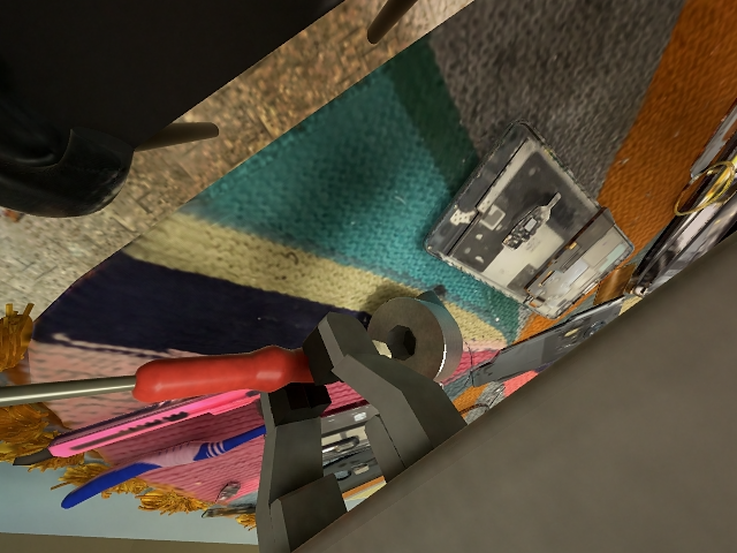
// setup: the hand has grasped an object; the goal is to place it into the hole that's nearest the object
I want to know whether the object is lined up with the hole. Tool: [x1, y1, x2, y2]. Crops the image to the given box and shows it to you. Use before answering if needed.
[330, 300, 450, 420]
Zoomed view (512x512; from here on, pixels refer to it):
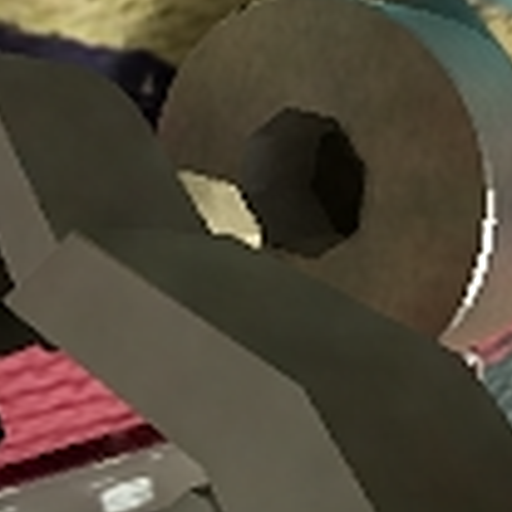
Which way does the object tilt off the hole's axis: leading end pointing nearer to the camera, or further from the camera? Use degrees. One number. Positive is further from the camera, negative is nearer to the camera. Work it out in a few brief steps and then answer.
If it were straight, the object would be seen about 36° from end-on
It's seen about 34° from end-on
Its rear end leans 36 - 34 = 2° nearer to the camera, so its leading end points further from the camera
Answer: 2
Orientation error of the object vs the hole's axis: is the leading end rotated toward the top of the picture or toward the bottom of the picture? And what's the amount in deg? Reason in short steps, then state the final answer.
Leading end at (205, 241)
10 mm back along its center line: (155, 247)
If it were straight, that would be at (152, 248)
The difference has a component of 1.4 px toward the top of the picture
At about 9.49 px/mm, that's 1.4 / 9.49 = 0.1 mm
Its rear end leans asin(0.1 / 10) = 1° that way, so its leading end points toward the bottom of the picture
Answer: down, 1 deg
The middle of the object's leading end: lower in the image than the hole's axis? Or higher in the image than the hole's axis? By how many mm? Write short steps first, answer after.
Leading end at (205, 241), hole at (300, 182)
Gap along the axis ≈ 13.2 mm
Pushed straight in, it lands at (266, 233)
Its miss has a component of 48.4 px toward the bottom of the picture
Scale that way ≈ 8.19 px/mm
Offset = 48.4 / 8.19 = 5.9 mm
Answer: lower, 5.9 mm
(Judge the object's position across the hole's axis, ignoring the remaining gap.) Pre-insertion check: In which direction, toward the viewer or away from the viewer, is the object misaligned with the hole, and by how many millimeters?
Away from the viewer, 6.0 mm
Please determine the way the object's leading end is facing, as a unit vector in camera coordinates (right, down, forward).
[0.58, 0.20, 0.79]
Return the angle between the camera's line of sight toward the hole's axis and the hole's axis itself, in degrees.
31 deg
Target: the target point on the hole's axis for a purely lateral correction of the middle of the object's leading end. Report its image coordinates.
(241, 185)
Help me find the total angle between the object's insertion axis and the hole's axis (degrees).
3 deg
